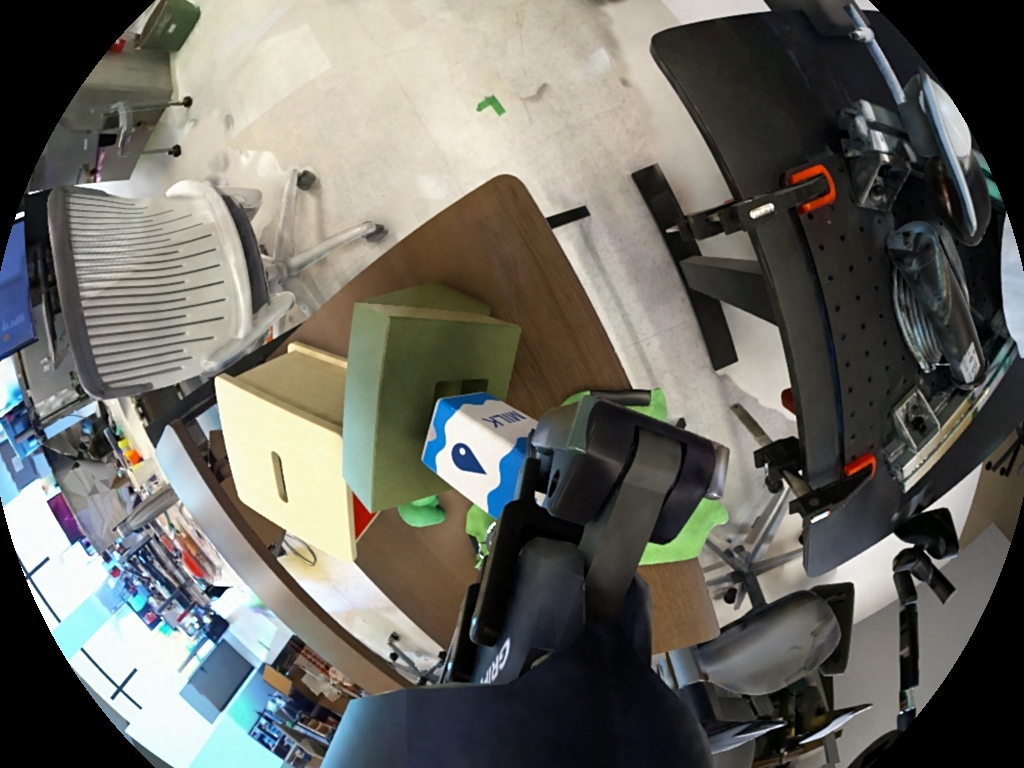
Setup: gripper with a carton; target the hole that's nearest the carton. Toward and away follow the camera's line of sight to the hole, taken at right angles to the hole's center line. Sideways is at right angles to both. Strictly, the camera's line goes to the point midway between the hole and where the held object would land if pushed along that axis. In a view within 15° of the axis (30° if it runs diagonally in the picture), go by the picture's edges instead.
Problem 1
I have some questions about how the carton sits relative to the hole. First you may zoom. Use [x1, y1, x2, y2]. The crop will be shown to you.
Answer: [340, 290, 570, 520]
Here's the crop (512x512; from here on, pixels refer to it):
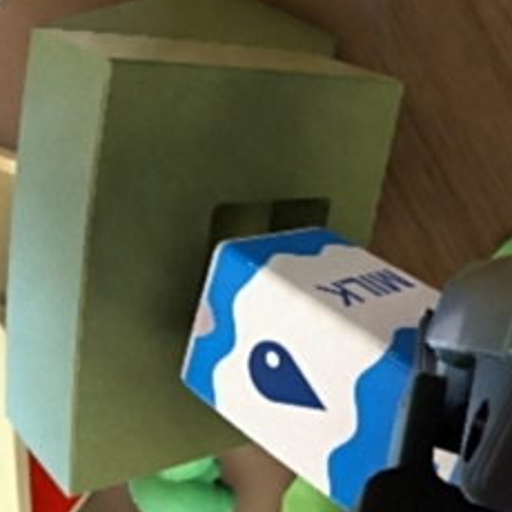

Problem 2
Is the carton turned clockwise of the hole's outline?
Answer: Yes.

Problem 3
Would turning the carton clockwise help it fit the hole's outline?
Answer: No.

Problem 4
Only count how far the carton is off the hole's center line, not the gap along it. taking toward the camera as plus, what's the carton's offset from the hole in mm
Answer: +9.5 mm

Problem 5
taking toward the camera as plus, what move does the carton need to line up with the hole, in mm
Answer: -9.5 mm

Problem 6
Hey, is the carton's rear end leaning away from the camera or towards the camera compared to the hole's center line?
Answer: away

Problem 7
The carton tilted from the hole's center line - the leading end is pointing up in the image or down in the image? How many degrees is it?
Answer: 1° up

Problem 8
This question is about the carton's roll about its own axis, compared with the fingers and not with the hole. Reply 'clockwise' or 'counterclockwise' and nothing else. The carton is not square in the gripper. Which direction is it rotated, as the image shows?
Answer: counterclockwise

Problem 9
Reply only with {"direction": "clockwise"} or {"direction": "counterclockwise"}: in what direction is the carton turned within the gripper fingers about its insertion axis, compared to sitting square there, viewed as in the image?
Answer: {"direction": "counterclockwise"}

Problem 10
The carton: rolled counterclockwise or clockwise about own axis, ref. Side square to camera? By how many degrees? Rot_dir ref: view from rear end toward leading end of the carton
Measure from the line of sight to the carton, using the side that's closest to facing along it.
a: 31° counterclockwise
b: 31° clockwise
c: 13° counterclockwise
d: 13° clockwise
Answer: a
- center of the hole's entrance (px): [263, 272]
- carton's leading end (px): [247, 300]
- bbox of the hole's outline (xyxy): [191, 196, 332, 352]
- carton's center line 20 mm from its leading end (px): [307, 340]
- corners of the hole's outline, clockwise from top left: [213, 203], [332, 196], [305, 328], [191, 352]
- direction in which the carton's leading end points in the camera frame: [-0.78, -0.41, 0.47]
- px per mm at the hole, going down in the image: 3.8
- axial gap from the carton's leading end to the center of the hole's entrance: 9.4 mm
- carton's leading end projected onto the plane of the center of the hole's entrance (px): [225, 285]
